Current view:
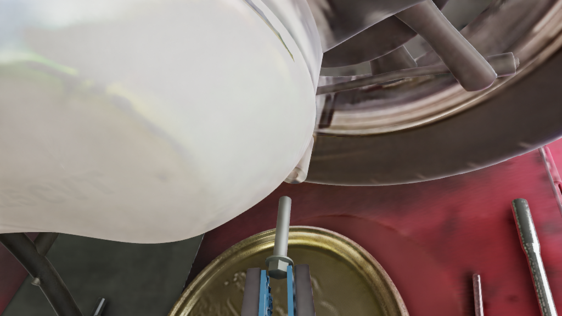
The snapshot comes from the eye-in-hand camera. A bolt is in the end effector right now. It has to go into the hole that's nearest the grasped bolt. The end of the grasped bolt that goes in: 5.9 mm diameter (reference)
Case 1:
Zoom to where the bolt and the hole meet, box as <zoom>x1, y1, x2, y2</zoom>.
<zoom>240, 130, 370, 260</zoom>
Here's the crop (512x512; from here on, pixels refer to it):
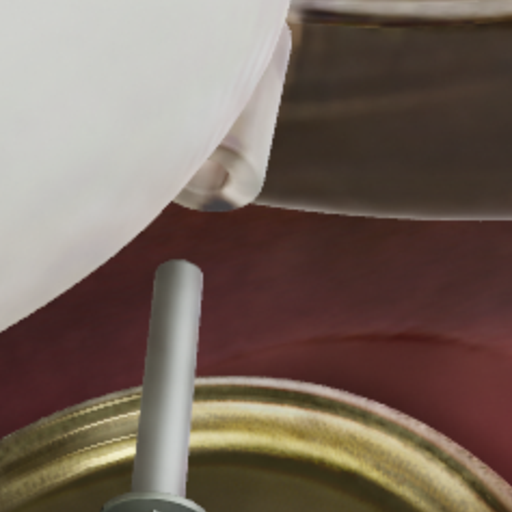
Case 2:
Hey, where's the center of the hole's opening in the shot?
(203,177)
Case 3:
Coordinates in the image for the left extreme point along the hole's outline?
(177,171)
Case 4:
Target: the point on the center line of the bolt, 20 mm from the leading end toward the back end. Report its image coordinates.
(166,409)
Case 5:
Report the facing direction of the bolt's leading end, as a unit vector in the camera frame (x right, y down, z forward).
[0.08, -0.71, 0.70]
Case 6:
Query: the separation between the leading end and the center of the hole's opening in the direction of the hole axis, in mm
11.8 mm
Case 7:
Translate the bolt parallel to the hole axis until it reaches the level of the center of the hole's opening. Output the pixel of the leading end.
(195,197)
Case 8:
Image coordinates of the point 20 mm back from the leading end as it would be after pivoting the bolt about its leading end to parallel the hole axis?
(148,412)
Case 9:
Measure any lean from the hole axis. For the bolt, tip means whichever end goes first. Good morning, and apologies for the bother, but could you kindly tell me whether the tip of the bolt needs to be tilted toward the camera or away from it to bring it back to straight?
Toward
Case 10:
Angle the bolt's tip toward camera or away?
toward
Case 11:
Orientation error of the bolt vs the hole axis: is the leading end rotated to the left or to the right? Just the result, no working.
Left
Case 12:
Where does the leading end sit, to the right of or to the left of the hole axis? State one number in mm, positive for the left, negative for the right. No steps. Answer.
+0.4
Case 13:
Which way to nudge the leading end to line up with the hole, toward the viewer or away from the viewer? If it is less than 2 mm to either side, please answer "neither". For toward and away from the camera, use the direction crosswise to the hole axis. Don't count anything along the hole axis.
Toward
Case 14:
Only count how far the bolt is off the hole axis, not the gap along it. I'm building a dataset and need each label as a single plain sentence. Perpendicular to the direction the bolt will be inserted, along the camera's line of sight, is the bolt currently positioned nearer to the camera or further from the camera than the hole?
It is positioned further from the camera.
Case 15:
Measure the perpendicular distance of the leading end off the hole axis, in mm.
4.6 mm
